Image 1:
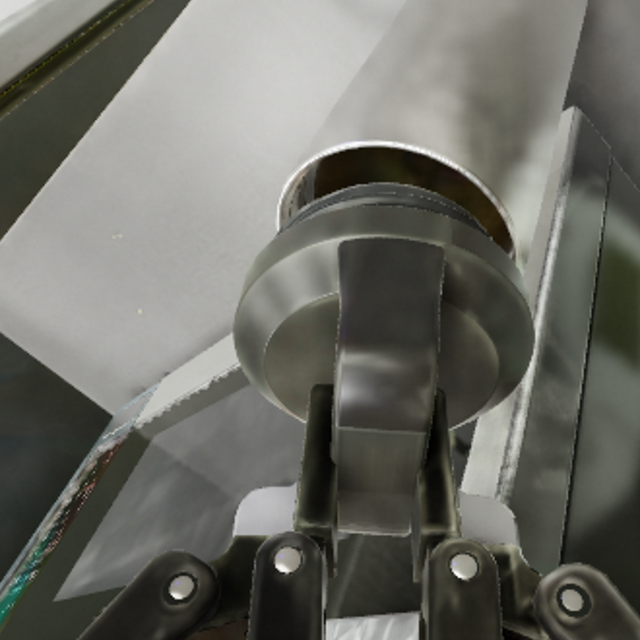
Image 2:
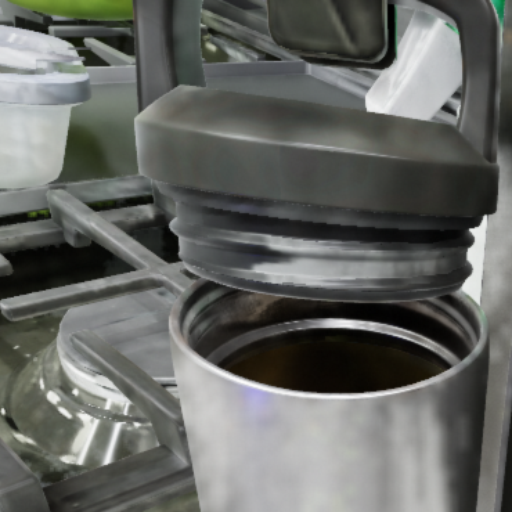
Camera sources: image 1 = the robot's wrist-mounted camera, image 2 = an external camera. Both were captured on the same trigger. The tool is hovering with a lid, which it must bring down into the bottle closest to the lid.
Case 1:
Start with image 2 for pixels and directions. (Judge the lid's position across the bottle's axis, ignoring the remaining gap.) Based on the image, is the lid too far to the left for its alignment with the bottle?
Yes
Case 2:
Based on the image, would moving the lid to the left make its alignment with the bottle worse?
Yes
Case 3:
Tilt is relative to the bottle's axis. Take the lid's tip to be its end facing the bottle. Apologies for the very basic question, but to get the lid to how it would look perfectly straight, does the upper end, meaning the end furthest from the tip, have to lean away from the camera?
No
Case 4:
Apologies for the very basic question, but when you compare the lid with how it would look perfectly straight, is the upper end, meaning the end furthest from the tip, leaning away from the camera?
Yes
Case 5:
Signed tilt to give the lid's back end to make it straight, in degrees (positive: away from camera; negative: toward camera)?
-14.5°
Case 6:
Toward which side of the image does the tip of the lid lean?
Left
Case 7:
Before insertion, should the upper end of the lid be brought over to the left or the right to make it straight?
left
